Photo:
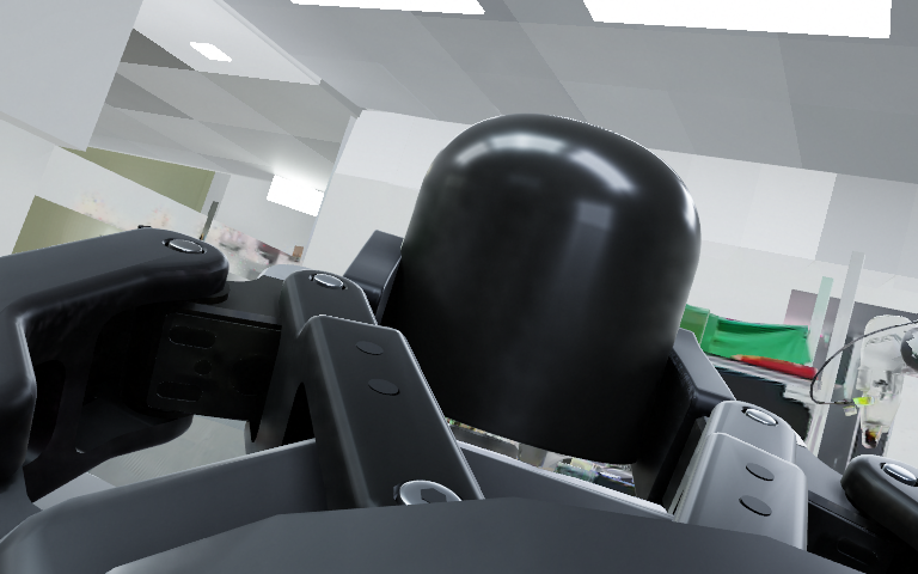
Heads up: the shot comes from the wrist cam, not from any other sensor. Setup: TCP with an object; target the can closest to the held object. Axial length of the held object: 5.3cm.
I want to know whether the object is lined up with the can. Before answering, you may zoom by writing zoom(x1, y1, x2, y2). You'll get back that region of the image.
zoom(130, 10, 660, 540)
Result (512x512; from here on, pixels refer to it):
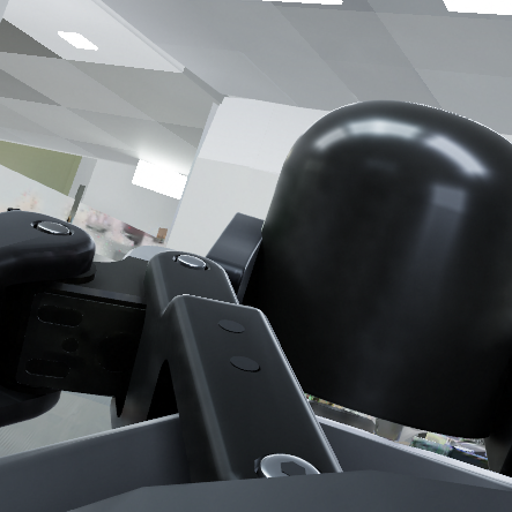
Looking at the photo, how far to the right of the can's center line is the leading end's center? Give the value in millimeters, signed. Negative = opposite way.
2.7
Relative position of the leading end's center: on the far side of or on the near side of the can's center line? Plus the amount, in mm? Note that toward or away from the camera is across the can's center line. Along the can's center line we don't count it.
Can't tell exactly from this view: somewhere between 6.0 mm to the near side and 19.0 mm to the far side. I'd look again from closer, or from another side.
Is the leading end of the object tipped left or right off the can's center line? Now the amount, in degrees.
left, 0.8 deg
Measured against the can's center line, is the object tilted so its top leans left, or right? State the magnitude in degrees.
right, 0.8 deg
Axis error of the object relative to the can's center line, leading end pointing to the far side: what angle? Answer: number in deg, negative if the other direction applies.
7.7
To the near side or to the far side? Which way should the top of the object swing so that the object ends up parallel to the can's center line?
far side
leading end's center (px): (355, 387)
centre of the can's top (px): (334, 408)
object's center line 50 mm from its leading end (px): (435, 136)
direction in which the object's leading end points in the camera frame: [-0.30, 0.95, 0.01]
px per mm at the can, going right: 5.2
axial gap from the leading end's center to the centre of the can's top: 5.0 mm
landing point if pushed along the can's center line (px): (347, 412)
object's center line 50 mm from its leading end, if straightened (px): (429, 143)
